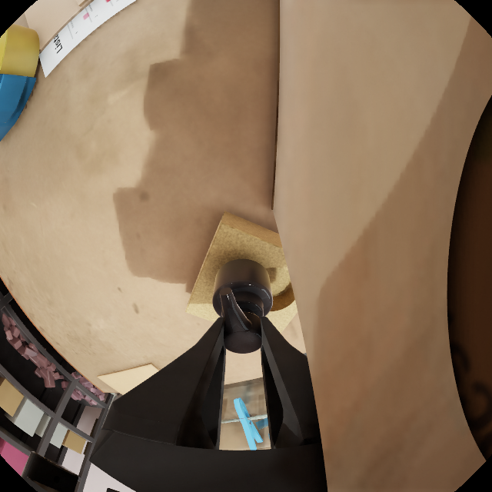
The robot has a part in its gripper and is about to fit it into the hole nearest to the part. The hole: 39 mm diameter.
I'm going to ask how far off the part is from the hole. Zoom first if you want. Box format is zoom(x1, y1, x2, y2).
zoom(180, 180, 370, 370)
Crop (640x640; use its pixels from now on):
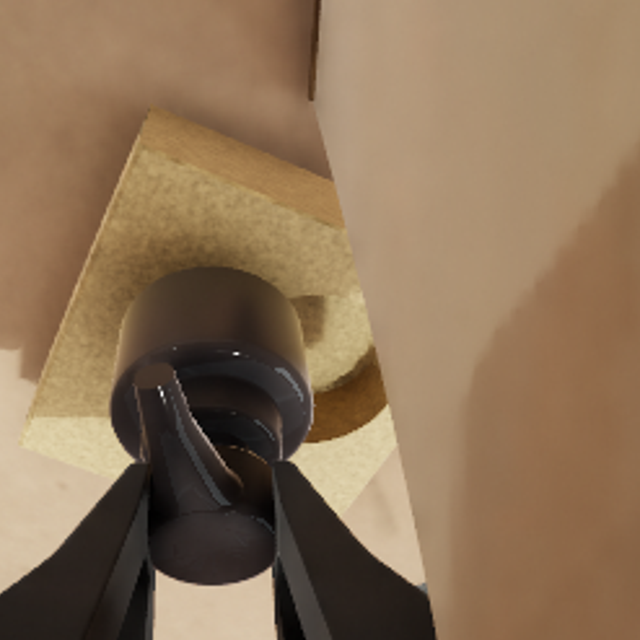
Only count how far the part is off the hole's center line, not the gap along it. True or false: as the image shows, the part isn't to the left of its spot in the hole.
False
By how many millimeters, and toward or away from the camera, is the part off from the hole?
14.4 mm toward the camera.
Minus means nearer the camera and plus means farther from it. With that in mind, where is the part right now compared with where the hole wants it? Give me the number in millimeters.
-14.4 mm
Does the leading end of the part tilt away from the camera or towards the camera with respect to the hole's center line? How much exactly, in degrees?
4° towards
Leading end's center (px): (210, 342)
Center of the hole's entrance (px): (311, 374)
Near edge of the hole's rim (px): (308, 295)
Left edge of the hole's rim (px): (218, 381)
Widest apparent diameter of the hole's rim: 185 px
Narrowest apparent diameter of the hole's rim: 147 px
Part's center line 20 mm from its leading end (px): (211, 414)
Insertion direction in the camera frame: [0.00, -0.42, 0.91]
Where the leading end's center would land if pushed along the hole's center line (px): (211, 324)
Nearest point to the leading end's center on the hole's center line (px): (314, 393)
